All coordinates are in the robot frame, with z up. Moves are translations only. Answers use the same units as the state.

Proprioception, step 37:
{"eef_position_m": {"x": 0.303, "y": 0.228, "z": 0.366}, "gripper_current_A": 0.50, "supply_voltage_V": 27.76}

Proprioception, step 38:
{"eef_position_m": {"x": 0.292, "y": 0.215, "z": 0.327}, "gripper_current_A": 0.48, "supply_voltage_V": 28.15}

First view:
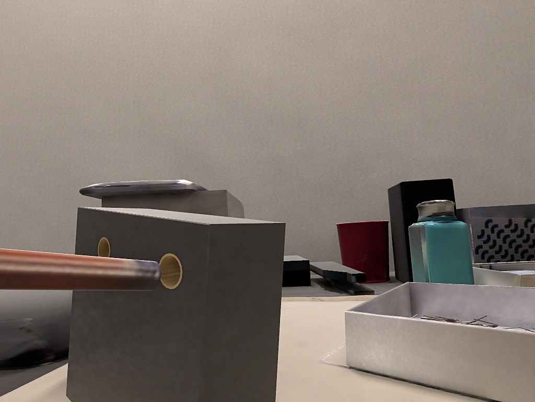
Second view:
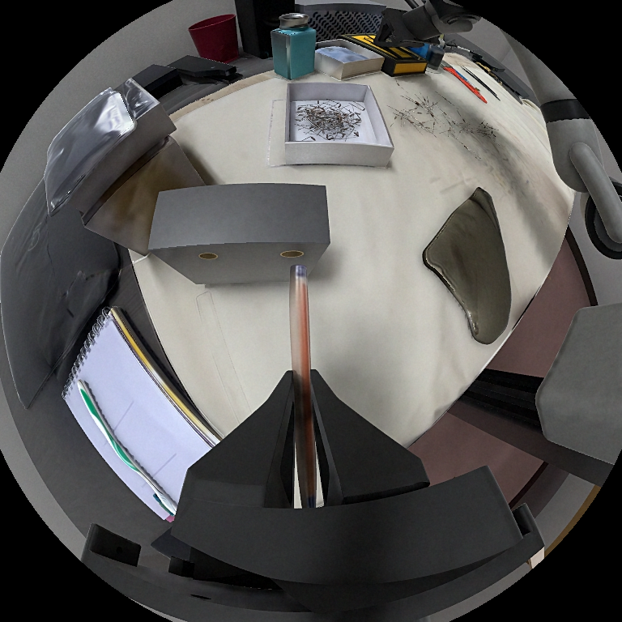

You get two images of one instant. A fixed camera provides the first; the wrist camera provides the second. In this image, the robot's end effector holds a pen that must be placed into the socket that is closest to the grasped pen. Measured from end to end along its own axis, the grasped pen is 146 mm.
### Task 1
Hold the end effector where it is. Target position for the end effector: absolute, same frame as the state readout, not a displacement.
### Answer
{"x": 0.292, "y": 0.215, "z": 0.327}
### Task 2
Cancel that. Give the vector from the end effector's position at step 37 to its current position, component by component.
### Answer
{"x": -0.011, "y": -0.013, "z": -0.039}
